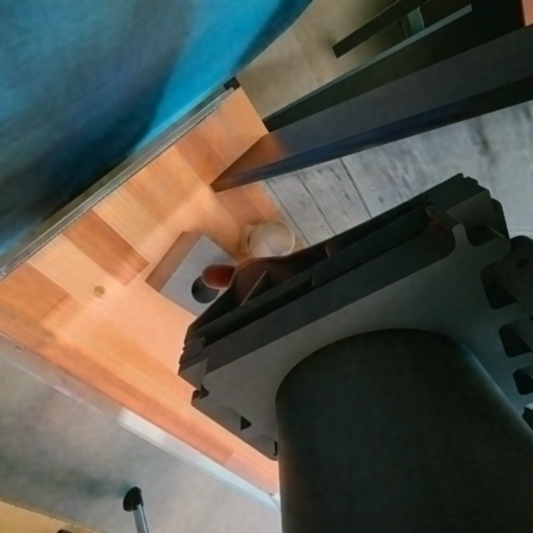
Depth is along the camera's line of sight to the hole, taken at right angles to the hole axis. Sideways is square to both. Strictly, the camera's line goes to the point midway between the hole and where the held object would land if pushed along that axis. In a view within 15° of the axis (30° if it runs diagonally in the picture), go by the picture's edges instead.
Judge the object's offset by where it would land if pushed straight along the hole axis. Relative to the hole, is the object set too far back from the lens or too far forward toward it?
Too far forward toward the lens, 7 mm.
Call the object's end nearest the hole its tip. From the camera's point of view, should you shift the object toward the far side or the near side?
The far side
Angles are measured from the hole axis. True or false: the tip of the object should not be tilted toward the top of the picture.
False
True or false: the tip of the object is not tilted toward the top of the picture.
True
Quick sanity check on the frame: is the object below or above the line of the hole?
Above
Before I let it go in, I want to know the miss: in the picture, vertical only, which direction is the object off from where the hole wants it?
Up
